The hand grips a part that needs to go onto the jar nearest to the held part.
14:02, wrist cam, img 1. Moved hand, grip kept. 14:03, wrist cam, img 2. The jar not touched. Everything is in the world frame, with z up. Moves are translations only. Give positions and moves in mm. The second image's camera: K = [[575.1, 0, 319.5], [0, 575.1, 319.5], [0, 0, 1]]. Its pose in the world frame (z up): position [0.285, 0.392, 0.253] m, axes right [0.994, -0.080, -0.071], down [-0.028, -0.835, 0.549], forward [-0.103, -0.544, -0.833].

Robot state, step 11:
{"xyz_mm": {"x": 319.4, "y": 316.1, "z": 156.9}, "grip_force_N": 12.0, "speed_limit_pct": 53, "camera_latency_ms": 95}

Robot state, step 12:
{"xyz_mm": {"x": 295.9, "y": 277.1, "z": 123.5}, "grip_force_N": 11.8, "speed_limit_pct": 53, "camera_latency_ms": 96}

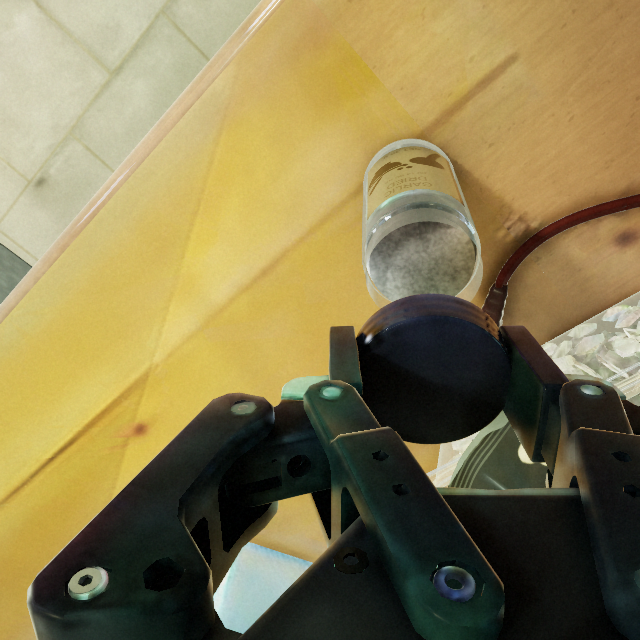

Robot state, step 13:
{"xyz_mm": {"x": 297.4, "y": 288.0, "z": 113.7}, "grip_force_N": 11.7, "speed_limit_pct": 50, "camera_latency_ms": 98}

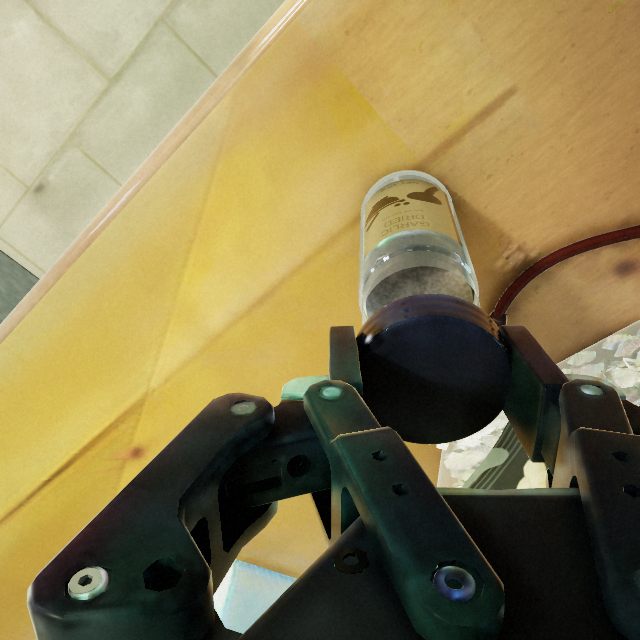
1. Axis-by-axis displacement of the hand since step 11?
{"x": -22.0, "y": -28.1, "z": -43.2}
